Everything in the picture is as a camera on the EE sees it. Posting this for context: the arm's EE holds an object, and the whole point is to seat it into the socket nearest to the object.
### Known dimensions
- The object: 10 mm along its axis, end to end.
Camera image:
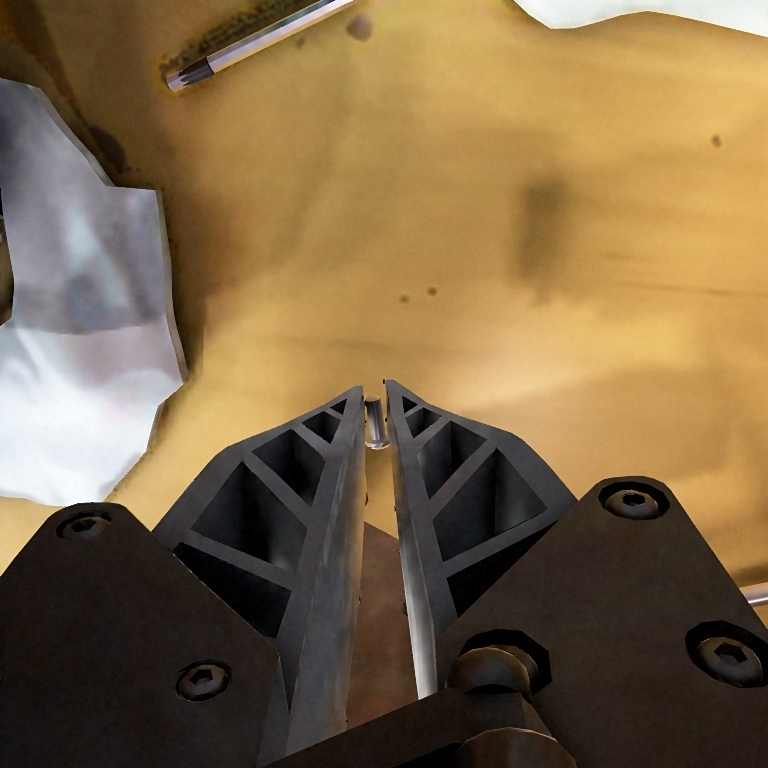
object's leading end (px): (380, 446)
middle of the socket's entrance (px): (417, 607)
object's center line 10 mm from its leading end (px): (372, 395)
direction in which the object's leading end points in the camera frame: [0.14, 0.93, 0.35]
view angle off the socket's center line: 58°
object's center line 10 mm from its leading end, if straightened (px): (372, 393)
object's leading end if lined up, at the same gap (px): (398, 463)
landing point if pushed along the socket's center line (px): (398, 580)
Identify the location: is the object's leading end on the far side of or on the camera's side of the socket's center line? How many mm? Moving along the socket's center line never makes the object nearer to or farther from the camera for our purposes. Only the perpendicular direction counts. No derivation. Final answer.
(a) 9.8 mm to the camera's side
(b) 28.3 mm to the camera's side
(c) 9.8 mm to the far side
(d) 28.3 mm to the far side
c
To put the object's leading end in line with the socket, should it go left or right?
right
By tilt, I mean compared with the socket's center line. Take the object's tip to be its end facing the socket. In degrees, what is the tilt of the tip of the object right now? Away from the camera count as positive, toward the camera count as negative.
+6°
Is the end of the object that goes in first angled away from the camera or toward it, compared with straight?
away
